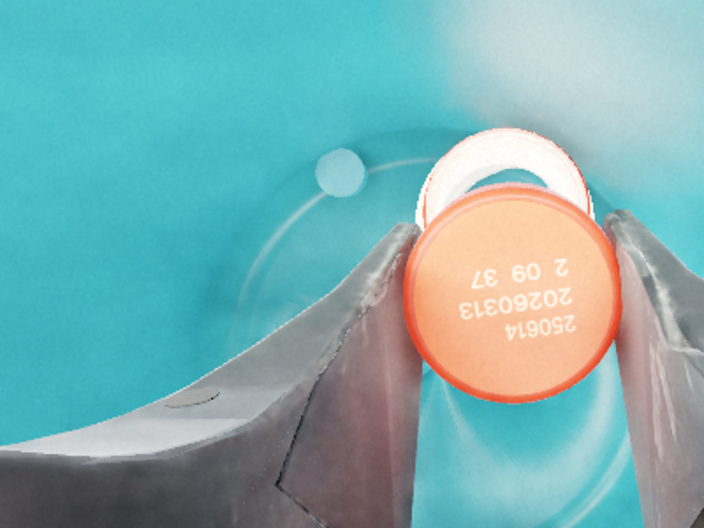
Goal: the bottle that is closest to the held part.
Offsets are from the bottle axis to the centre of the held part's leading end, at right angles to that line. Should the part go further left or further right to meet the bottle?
left
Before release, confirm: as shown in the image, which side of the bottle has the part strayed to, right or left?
Right
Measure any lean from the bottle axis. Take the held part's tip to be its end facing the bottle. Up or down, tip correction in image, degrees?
Down 8.8°
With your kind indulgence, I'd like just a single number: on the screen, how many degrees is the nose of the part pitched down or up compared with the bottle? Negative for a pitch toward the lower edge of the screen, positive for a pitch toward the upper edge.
+8.8°
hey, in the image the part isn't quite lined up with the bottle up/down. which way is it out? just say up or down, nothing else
down
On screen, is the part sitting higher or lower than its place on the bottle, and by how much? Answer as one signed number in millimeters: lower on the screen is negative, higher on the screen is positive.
-16.3 mm
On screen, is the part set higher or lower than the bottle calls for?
lower
